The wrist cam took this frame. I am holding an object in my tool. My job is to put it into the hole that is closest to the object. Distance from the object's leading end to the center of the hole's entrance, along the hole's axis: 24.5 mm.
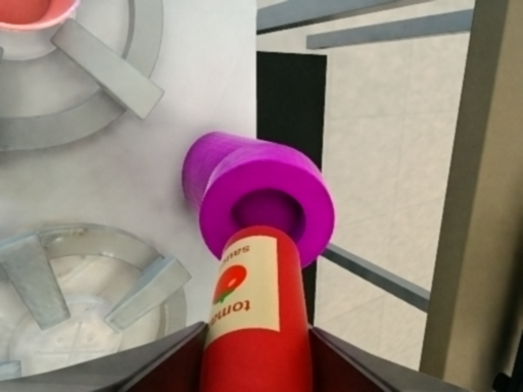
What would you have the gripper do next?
Move the object 2.8 mm to the right. Then guide it straight in.
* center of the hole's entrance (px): (266, 223)
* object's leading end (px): (260, 257)
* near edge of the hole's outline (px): (266, 187)
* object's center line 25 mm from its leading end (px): (259, 298)
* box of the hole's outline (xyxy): [227, 188, 306, 256]
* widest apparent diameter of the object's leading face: 76 px
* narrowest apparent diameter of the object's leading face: 63 px
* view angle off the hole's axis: 30°
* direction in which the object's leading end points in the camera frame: [0.02, -0.43, 0.90]
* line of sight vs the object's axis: 35°
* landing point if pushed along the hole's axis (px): (260, 226)
